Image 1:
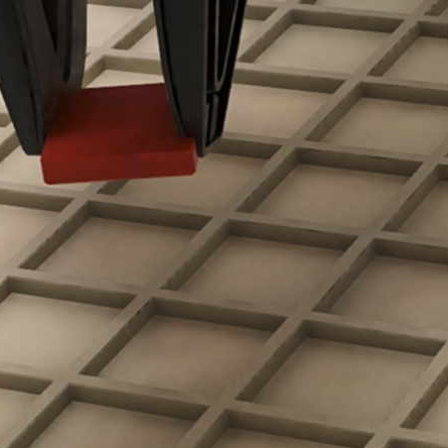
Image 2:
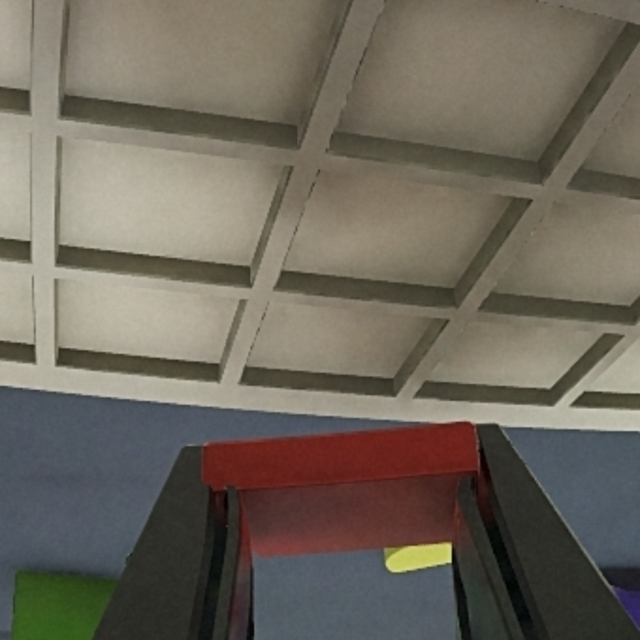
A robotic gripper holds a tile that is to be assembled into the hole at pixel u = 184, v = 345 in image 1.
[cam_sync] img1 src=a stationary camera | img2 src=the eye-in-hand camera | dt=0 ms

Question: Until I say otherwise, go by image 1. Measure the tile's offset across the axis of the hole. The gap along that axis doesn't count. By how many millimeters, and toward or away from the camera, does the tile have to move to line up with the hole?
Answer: 11 mm toward the camera.
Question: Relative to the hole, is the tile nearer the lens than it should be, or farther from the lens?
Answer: Farther
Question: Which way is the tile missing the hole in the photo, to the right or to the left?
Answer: It's missing it to the left.
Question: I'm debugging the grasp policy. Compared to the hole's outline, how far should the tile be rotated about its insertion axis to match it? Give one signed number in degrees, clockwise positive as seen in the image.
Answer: 21.9°
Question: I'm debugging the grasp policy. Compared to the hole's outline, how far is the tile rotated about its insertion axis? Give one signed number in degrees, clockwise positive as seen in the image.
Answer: -21.9°
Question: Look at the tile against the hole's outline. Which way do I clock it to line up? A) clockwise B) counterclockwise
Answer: A
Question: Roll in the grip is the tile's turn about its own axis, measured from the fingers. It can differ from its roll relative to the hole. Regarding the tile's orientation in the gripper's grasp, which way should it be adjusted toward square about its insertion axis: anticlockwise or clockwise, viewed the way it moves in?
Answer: Clockwise
